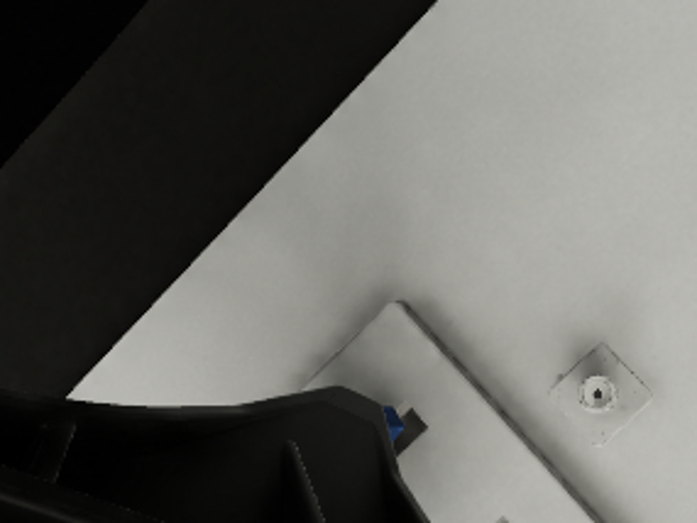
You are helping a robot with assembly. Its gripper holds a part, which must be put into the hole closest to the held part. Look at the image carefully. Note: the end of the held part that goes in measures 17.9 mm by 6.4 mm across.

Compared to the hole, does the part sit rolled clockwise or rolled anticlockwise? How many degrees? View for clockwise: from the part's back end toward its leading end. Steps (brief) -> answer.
Across its leading end, its midline runs from [373, 431] to [385, 451]
Matched to the hole, that would run from [373, 431] to [385, 451]
So it's rolled about 0°
Answer: 0°

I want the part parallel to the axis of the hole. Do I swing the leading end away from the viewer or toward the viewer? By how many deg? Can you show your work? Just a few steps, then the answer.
If it were straight, the part would be seen about 18° from end-on
It's seen about 46° from end-on
Its back end leans 46 - 18 = 28° away from the viewer, so its leading end points toward the viewer
Answer: away, 28°

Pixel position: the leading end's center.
[379, 441]

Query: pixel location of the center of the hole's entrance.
[387, 442]

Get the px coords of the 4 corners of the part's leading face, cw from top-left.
[392, 406], [405, 426], [366, 475], [354, 455]

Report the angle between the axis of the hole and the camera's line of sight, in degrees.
18°

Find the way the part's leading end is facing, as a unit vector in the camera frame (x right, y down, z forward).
[0.70, 0.02, 0.71]

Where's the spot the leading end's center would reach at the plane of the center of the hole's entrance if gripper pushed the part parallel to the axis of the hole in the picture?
[385, 440]

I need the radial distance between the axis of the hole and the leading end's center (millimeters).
0.6 mm
